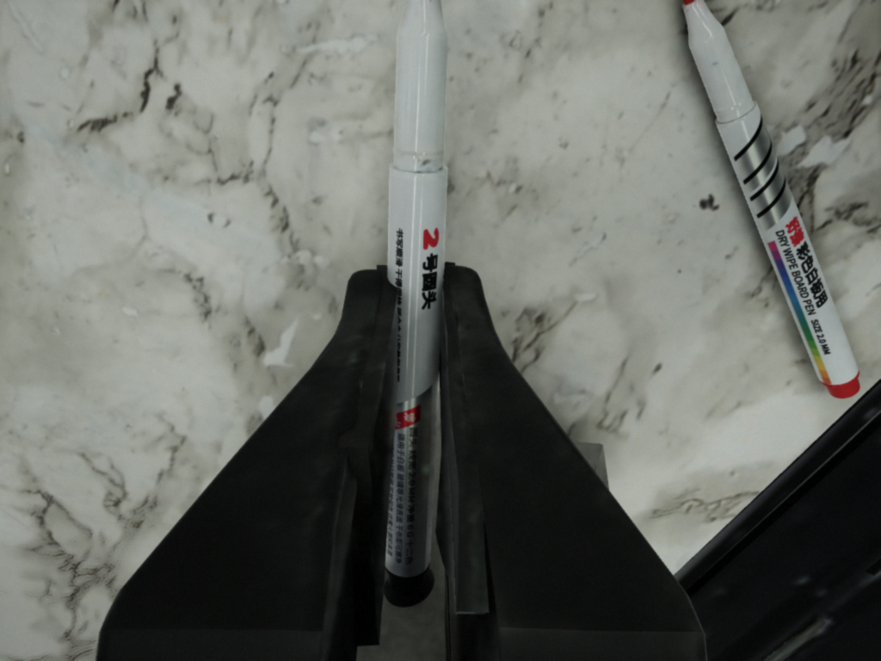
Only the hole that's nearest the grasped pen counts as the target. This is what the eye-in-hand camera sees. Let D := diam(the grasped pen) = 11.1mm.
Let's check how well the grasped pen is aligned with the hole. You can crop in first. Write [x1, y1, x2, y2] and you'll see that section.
[290, 420, 530, 660]
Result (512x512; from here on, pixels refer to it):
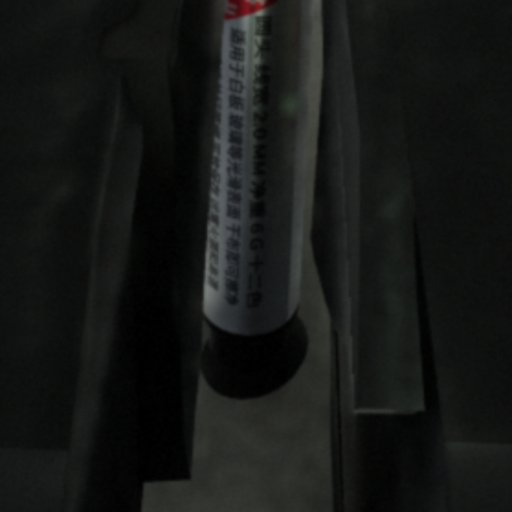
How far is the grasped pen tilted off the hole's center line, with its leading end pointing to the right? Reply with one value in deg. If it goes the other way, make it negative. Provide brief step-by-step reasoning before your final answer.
Leading end at (248, 343)
30 mm back along its center line: (254, 138)
If it were straight, that would be at (175, 151)
The difference has a component of 78.3 px to the right
At about 9.74 px/mm, that's 78.3 / 9.74 = 8.0 mm
Its rear end leans asin(8.0 / 30) = 15° that way, so its leading end points to the left
Answer: -15
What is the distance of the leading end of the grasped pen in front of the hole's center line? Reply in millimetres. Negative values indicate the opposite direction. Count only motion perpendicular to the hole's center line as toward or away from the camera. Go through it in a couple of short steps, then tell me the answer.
Leading end at (248, 343), hole at (254, 350)
Gap along the axis ≈ 3.5 mm
Pushed straight in, it lands at (255, 363)
Its miss has a component of 12.8 px toward the viewer
Scale that way ≈ 6.82 px/mm
Offset = 12.8 / 6.82 = 1.9 mm
Answer: 1.9
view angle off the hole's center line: 42°
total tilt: 16°
